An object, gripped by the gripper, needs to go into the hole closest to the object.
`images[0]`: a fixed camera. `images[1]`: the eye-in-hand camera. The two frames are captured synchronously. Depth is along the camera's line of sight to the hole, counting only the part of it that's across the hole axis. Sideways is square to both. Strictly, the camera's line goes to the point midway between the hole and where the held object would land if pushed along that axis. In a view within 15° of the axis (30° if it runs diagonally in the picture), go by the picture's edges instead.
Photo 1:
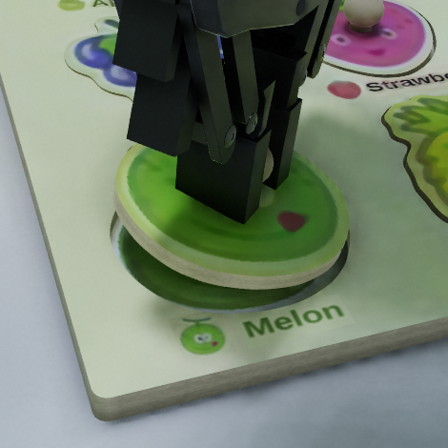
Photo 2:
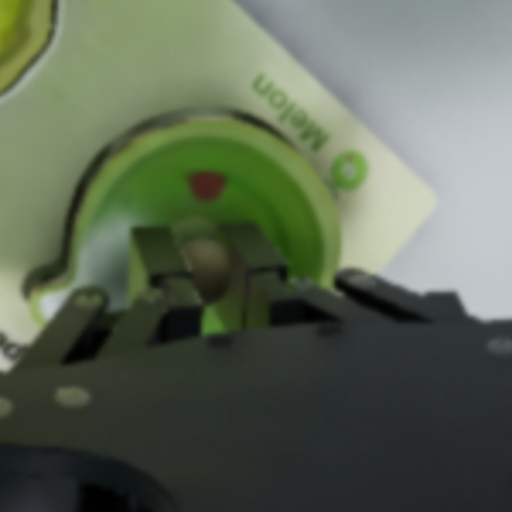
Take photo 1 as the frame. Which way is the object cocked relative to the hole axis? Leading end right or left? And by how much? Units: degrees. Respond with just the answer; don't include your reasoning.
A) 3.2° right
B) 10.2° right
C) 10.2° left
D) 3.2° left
C
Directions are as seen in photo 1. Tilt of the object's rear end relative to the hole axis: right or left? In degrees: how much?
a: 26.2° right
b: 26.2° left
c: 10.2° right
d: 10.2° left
c
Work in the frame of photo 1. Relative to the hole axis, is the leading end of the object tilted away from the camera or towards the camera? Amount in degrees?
towards, 1.1°
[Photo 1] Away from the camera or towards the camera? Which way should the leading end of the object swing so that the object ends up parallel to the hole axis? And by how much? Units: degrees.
away, 1.1°
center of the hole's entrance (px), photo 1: x=221, y=211
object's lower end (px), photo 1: x=220, y=188
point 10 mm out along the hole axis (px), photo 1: x=224, y=178
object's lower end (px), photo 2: x=185, y=276
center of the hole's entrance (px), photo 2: x=176, y=259
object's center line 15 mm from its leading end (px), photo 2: x=203, y=299
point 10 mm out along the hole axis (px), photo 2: x=191, y=279
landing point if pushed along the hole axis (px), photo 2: x=175, y=262
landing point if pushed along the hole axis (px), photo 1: x=218, y=209
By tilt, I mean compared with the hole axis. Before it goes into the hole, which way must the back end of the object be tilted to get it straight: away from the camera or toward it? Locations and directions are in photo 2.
The back end must be tilted 10.3° away from the camera.
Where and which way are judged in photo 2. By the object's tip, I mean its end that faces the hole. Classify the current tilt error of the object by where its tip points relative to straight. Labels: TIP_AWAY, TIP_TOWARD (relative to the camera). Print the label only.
TIP_AWAY
